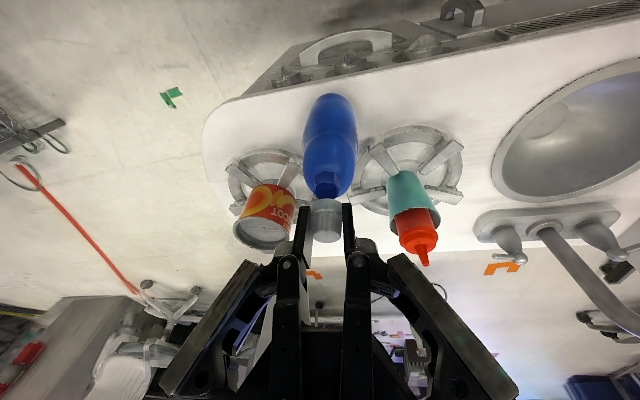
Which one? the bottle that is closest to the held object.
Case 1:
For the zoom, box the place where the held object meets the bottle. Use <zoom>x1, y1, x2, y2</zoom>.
<zoom>260, 170, 360, 270</zoom>
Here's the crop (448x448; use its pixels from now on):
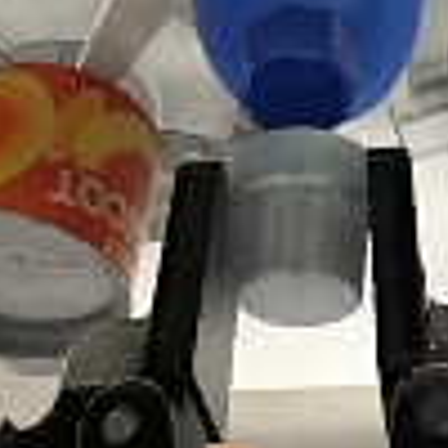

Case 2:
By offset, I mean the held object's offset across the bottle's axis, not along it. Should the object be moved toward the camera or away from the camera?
toward the camera

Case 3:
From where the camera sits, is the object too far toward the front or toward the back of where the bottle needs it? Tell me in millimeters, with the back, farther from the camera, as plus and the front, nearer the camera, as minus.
+10 mm

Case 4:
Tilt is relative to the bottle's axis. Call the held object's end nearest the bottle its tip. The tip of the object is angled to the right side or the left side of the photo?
It is angled to the left side.

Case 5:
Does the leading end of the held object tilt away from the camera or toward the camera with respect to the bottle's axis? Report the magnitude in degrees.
Toward, 10 degrees

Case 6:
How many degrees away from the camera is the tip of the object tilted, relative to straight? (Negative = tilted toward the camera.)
-10°
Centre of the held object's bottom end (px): (301, 170)
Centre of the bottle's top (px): (295, 94)
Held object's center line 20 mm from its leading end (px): (298, 281)
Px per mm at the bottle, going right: 6.3
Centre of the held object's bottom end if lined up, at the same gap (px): (293, 122)
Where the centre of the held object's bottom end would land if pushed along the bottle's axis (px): (303, 143)
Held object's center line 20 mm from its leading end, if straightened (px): (293, 267)
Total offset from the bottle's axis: 11 mm
